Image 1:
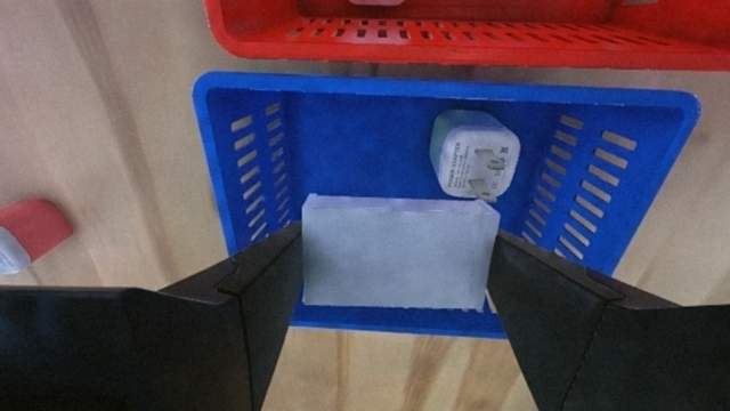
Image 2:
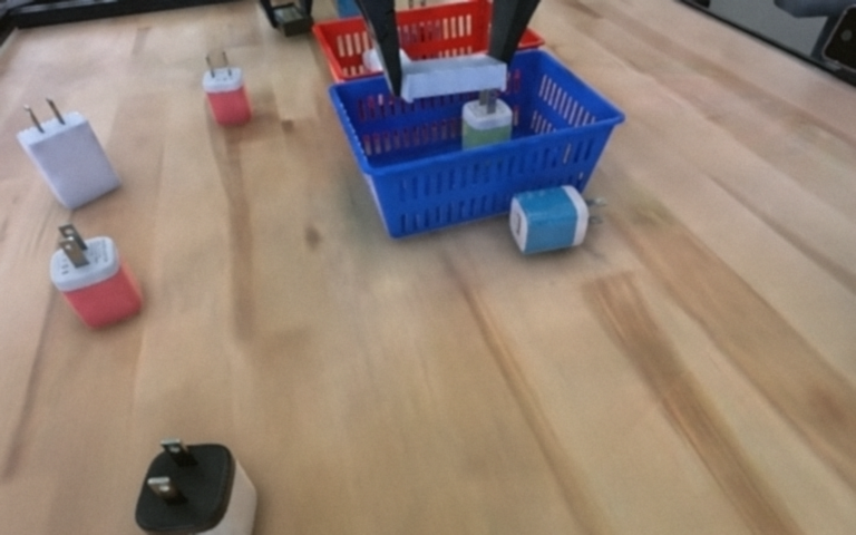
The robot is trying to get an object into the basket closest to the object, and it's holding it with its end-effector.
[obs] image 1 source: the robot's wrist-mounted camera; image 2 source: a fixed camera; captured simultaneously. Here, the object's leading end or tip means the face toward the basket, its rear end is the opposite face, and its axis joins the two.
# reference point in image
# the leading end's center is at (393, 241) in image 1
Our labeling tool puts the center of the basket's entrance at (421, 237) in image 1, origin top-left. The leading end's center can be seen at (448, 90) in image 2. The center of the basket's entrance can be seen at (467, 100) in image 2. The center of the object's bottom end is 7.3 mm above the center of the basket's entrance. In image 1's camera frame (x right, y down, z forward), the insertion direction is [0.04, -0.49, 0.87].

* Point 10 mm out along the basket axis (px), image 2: (467, 84)
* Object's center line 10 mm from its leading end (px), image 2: (448, 72)
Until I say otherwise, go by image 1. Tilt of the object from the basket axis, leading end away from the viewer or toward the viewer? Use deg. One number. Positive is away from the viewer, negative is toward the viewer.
10
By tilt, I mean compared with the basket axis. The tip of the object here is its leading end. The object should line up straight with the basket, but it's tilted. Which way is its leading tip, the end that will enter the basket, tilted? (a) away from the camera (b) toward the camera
a
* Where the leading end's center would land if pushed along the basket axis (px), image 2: (448, 101)
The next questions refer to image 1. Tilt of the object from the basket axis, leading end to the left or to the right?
Left
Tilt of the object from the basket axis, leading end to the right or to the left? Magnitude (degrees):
Left, 6°
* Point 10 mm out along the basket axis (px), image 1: (424, 254)
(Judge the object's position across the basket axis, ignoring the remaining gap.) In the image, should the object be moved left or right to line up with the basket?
Right
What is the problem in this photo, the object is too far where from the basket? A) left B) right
A
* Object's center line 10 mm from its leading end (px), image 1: (396, 254)
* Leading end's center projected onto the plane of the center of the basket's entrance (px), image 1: (392, 229)
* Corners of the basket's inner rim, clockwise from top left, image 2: (332, 86), (538, 50), (621, 116), (370, 169)
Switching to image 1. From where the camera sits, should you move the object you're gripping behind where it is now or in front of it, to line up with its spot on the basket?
Behind
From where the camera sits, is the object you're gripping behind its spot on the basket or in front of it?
In front
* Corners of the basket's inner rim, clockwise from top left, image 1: (201, 86), (692, 106), (568, 338), (250, 319)
